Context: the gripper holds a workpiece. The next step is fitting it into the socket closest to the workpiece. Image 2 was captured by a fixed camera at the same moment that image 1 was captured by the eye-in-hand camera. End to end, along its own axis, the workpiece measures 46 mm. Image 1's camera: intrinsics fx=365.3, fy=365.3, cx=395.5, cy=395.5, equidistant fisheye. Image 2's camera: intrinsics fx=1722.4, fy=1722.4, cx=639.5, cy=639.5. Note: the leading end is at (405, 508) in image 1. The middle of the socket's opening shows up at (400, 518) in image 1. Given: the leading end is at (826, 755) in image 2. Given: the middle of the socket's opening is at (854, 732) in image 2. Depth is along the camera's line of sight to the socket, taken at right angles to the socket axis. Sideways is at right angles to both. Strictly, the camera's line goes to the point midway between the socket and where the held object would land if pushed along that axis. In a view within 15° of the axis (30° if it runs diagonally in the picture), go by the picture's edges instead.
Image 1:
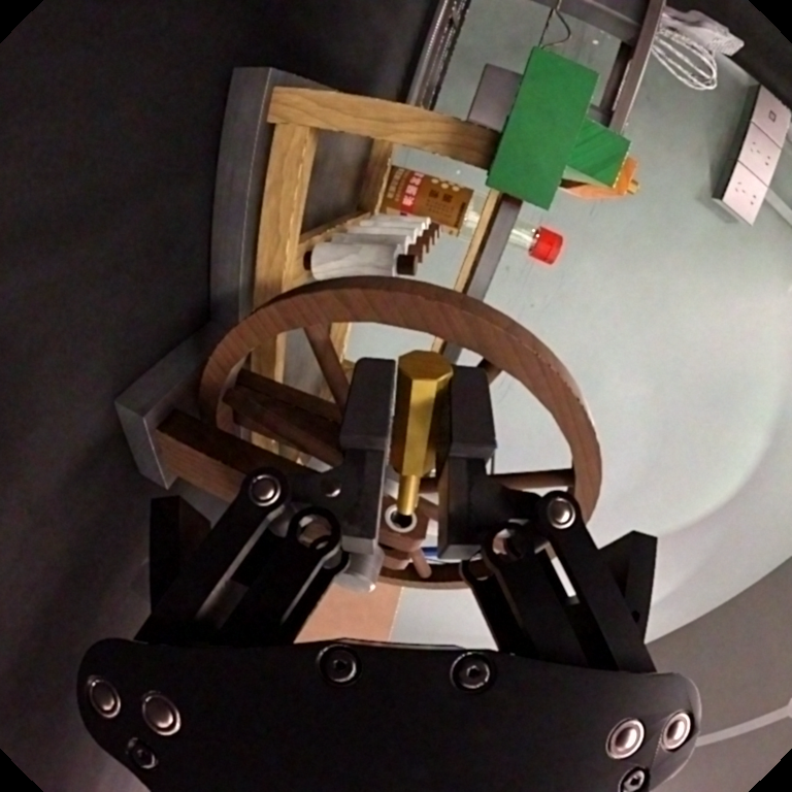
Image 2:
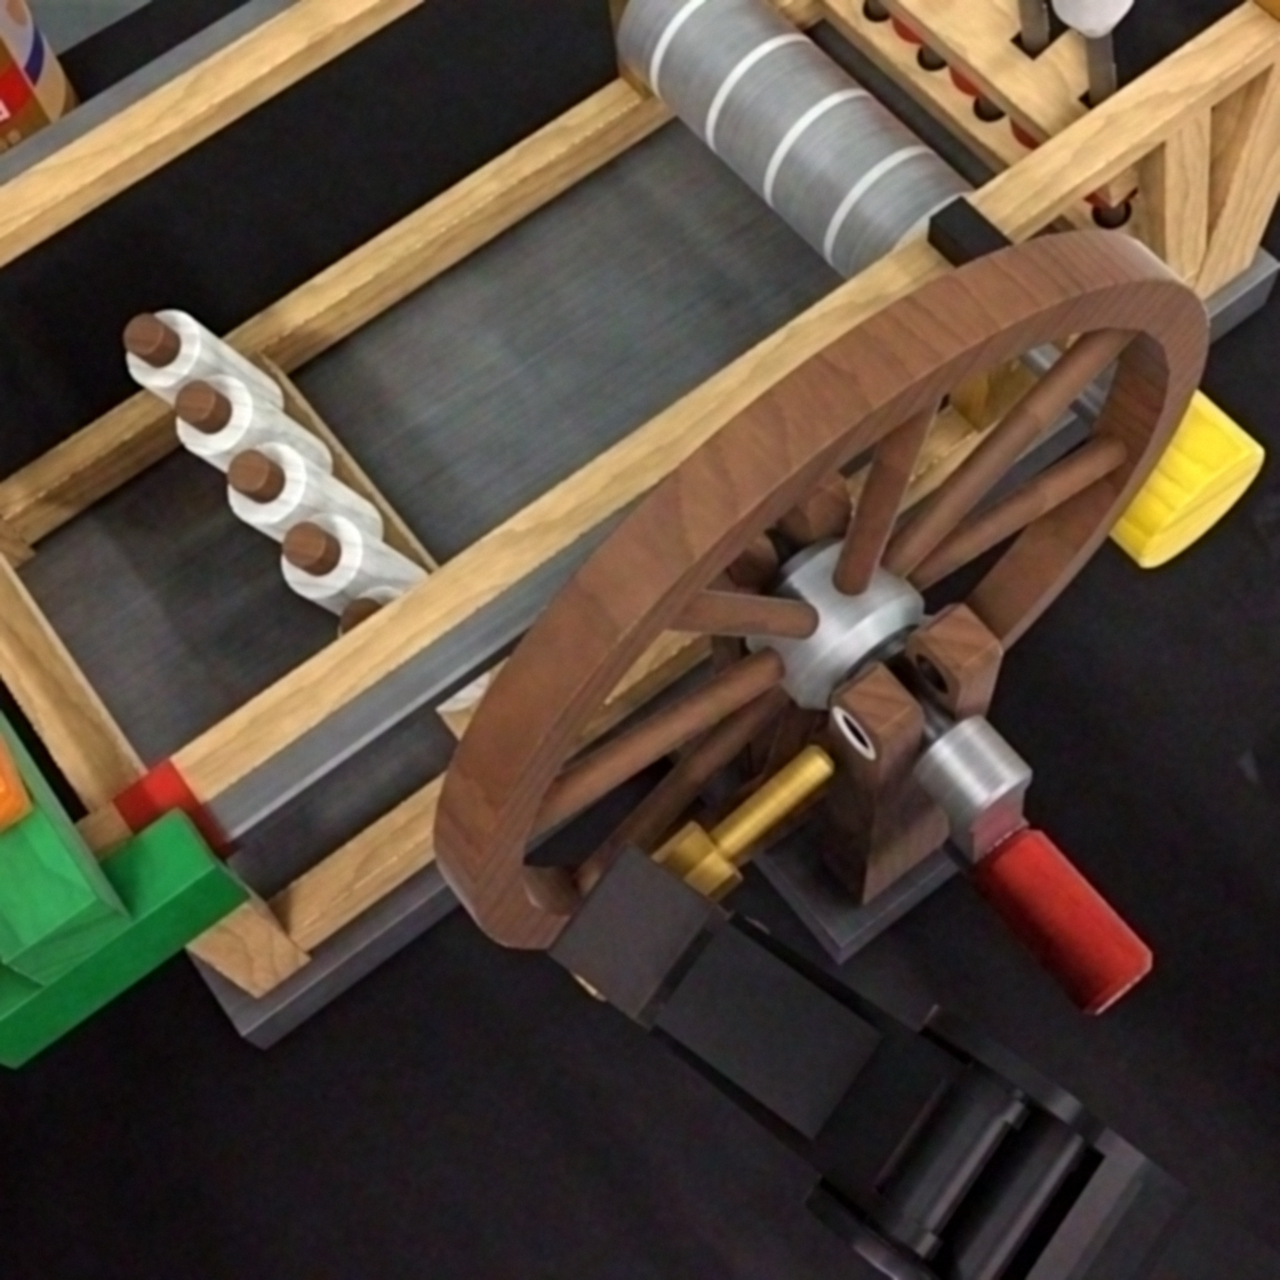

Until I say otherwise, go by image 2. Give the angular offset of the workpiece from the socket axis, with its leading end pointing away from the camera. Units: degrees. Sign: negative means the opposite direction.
-9
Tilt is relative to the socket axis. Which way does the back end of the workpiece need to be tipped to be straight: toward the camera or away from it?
The back end needs to be tipped toward the camera.
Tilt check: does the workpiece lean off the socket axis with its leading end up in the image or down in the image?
up
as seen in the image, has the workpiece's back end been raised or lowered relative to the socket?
it's been lowered.
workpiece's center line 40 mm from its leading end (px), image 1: (421, 389)
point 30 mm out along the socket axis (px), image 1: (433, 448)
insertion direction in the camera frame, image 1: [-0.23, 0.75, 0.62]
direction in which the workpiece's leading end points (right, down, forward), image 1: [-0.06, 0.78, 0.62]
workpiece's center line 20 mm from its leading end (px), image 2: (718, 849)
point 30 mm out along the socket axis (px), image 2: (685, 863)
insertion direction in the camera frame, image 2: [0.79, -0.59, 0.15]
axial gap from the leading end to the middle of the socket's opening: 5.1 mm
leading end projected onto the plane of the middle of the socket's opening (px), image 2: (854, 732)
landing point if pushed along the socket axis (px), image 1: (400, 518)
